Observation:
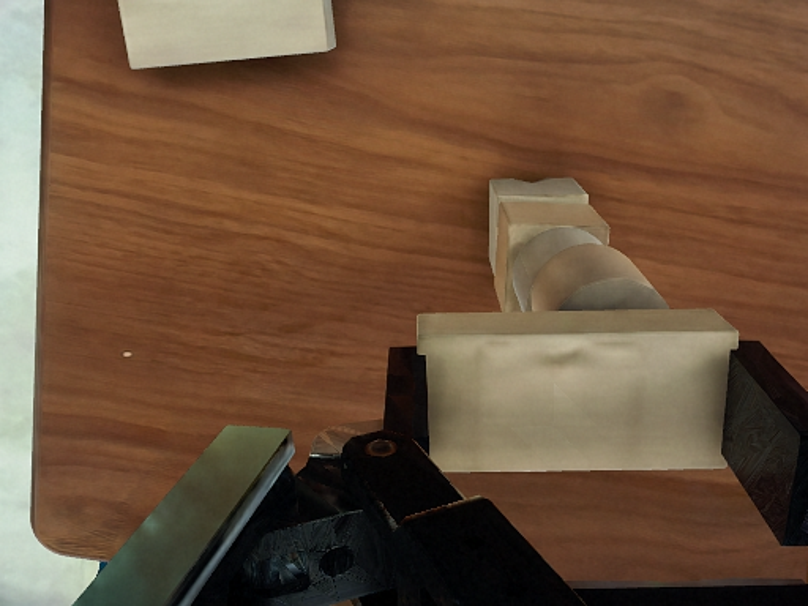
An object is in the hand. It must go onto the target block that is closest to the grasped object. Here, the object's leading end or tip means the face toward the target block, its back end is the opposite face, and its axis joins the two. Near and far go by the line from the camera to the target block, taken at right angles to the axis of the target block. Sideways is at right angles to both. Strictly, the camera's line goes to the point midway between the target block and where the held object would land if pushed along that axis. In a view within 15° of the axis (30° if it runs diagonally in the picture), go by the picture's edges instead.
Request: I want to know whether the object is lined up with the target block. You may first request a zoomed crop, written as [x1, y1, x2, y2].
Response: [250, 146, 710, 606]
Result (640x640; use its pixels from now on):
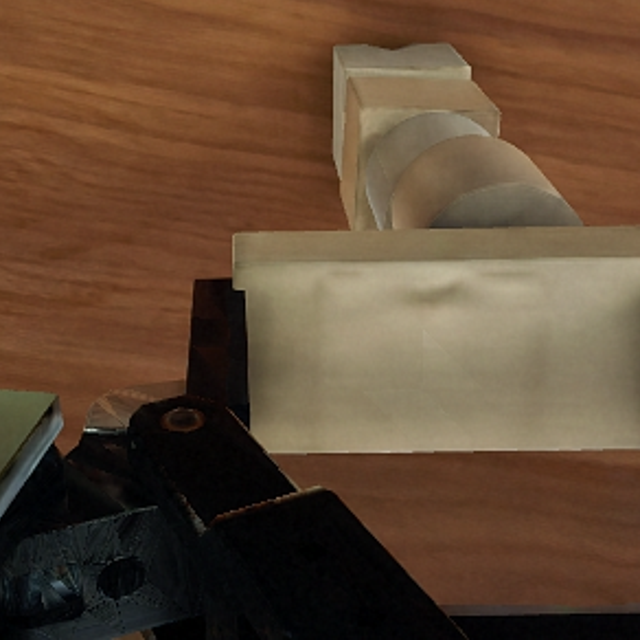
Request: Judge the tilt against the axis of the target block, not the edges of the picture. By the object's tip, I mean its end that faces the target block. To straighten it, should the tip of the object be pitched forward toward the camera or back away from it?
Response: The tip should be pitched forward toward the camera.
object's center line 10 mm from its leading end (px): (446, 344)
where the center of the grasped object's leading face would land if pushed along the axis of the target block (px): (420, 283)
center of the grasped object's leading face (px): (435, 318)
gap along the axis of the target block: 14.1 mm
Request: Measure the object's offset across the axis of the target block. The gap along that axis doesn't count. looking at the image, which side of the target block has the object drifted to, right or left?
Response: left
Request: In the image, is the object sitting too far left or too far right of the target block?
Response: Left
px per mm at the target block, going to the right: 6.4
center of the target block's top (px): (503, 269)
